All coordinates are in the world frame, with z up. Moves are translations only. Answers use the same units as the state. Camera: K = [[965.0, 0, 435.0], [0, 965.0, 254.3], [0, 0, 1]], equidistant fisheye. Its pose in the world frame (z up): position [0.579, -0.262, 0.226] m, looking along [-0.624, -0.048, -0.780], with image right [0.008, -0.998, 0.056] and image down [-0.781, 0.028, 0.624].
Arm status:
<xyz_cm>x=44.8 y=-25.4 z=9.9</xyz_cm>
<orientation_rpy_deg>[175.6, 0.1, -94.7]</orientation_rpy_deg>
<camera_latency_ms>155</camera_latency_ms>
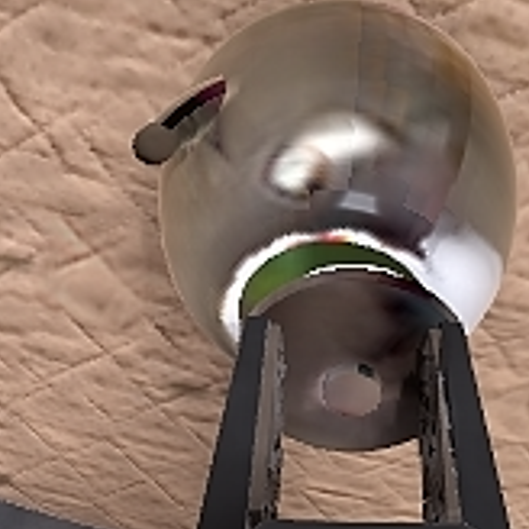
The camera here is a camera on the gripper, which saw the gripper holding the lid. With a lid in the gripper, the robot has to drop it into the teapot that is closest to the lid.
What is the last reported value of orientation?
[175.6, 0.1, -94.7]

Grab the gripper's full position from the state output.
x=44.8 y=-25.4 z=9.9

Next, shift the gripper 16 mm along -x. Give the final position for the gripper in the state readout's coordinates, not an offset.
x=43.2 y=-25.4 z=9.9
